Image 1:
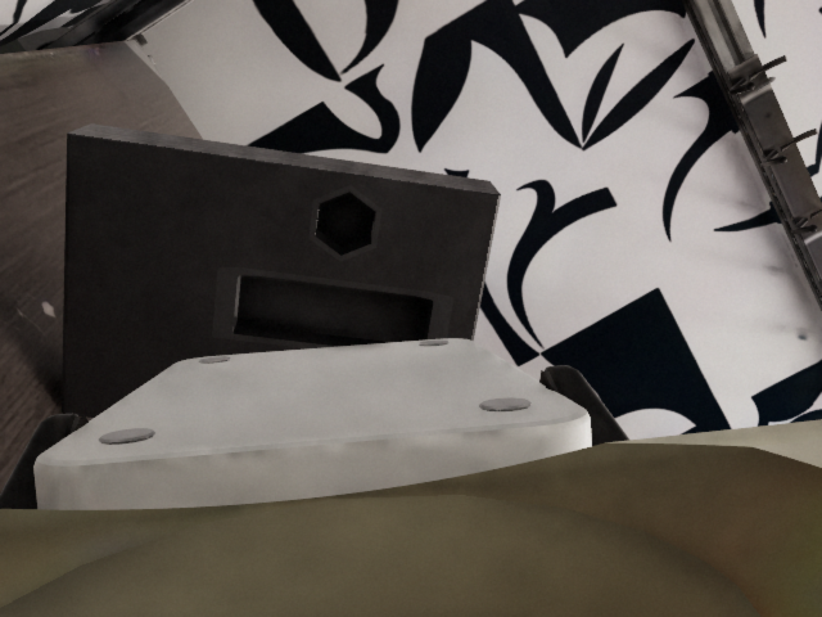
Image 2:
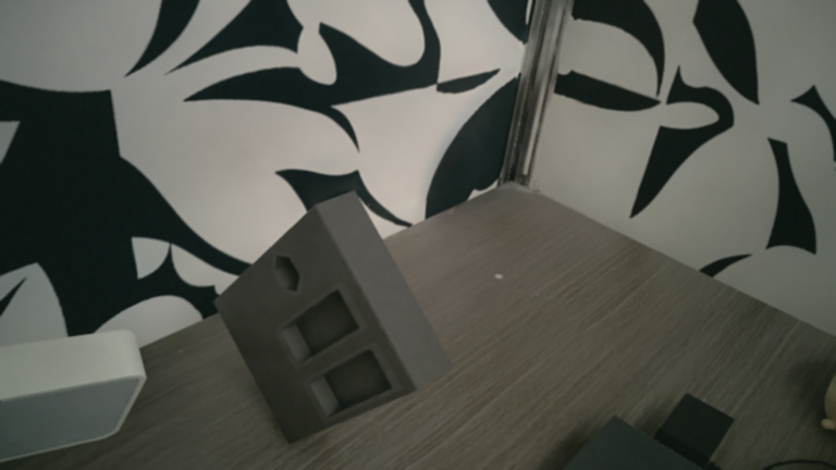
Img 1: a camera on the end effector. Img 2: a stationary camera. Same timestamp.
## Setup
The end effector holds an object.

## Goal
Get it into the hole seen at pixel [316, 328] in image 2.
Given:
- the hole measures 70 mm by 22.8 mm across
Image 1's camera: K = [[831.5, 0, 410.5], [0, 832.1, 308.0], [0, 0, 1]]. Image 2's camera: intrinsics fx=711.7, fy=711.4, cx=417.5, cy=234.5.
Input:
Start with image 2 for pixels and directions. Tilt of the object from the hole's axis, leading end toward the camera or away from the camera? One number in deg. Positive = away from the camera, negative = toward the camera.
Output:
-2

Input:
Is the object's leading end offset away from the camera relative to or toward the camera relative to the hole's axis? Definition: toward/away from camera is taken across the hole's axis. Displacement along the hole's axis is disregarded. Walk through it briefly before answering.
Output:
Image 2: leading end at [127, 384], hole at [316, 328]
Image 1: leading end at [329, 391], hole at [333, 316]
Let g be the gap along the axis, d the offset away from image 2's camera, and s the offset downward in image 2
s ≈ -16.9 mm
In image 2 it looks 85.3 mm out along the axis: 0.85 g + 0.53 d + 0.01 s = 85.3
In image 1 it looks 0.7 mm across the axis (right is positive): -0.99 d - 0.12 s = 0.7
Solving: g = 99.7 mm, d = 1.3 mm
Final answer: Away

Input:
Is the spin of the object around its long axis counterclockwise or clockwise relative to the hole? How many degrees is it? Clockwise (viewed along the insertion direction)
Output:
Counterclockwise, 11°

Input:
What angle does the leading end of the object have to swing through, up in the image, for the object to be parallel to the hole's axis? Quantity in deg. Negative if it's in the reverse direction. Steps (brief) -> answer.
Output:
Leading end at [127, 384]
30 mm back along its center line: [53, 398]
If it were straight, that would be at [59, 416]
The difference has a component of 19.3 px up in the image
At about 2.39 px/mm, that's 19.3 / 2.39 = 8.1 mm
Its back end leans asin(8.1 / 30) = 16° that way, so its leading end points down in the image
Final answer: +16

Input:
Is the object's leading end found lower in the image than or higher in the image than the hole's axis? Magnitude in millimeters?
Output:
Higher, 16.9 mm
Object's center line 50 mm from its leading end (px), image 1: [328, 435]
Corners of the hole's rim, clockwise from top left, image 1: [237, 273], [434, 298], [424, 356], [232, 333]
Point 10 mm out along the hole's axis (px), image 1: [332, 325]
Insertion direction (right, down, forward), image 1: [-0.06, -0.33, 0.94]
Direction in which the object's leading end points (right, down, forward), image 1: [-0.09, -0.06, 0.99]
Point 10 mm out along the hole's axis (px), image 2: [302, 336]
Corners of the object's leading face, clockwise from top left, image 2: [136, 330], [149, 375], [118, 433], [108, 391]
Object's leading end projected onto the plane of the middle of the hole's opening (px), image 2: [301, 301]
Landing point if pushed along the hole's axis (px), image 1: [339, 271]

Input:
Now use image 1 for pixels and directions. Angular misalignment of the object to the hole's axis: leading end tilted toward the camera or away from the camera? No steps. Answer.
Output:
Away

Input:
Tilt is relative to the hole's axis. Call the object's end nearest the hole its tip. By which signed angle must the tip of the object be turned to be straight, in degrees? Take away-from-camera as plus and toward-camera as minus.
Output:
-16°
